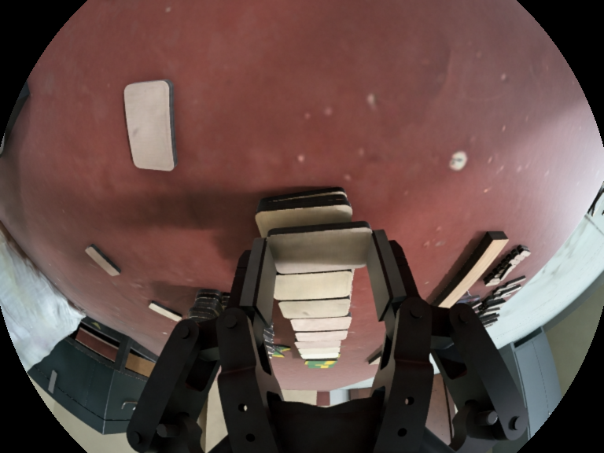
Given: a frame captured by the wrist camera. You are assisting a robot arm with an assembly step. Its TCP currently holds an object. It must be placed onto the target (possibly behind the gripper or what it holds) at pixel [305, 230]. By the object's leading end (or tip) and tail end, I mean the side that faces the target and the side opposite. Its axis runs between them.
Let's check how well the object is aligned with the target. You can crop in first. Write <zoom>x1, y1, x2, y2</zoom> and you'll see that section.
<zoom>210, 90, 430, 310</zoom>
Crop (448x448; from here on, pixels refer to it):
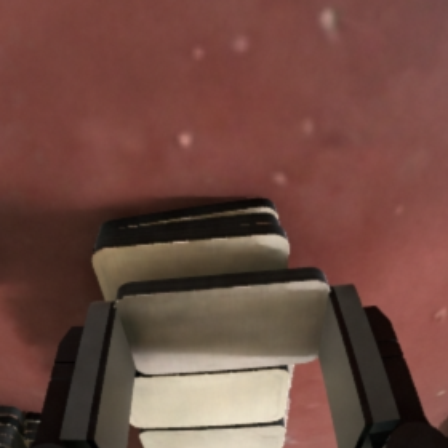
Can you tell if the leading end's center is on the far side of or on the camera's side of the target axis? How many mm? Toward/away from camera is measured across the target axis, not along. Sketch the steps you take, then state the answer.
Leading end at (223, 318), target at (193, 286)
Gap along the axis ≈ 9.3 mm
Pushed straight on, it lands at (222, 291)
Its miss has a component of 5.8 px away from the camera
Scale that way ≈ 2.83 px/mm
Offset = 5.8 / 2.83 = 2.0 mm
Final answer: 2.0 mm to the far side
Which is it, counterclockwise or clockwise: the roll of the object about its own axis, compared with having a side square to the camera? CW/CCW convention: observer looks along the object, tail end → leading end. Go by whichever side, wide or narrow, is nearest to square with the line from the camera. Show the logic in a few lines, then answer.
Across its leading end, its midline runs from (126, 325) to (321, 310)
Square to the camera, that would run from (126, 323) to (321, 311)
So it's rolled about 2° counterclockwise
Final answer: Counterclockwise
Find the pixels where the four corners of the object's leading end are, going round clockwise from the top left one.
(112, 282), (326, 264), (316, 347), (138, 361)
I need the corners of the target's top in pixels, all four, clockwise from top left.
(86, 250), (290, 233), (286, 317), (114, 329)
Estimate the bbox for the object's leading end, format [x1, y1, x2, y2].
[112, 264, 326, 361]
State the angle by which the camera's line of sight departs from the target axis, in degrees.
44
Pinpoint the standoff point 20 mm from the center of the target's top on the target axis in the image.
(193, 349)
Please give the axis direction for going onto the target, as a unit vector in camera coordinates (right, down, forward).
[0.02, -0.68, 0.73]
